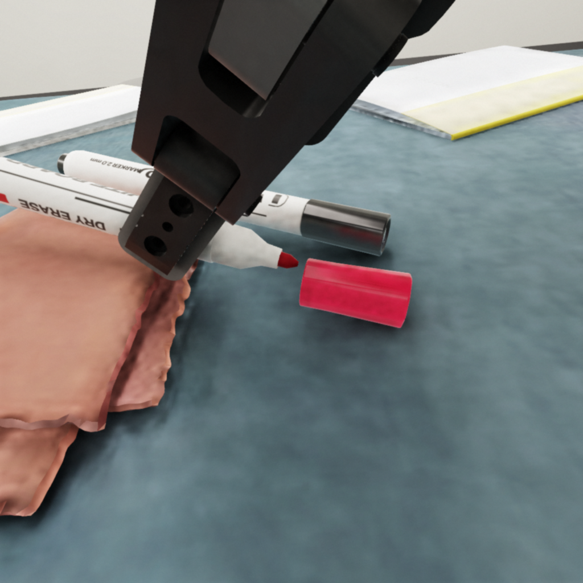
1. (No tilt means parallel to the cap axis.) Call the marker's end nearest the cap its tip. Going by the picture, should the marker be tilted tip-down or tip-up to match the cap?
tip-up
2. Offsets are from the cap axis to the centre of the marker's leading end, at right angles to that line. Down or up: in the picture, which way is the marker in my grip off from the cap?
up
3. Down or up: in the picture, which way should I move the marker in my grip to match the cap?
down
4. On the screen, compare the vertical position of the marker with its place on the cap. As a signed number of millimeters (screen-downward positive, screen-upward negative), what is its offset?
-5.0 mm
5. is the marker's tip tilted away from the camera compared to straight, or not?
yes
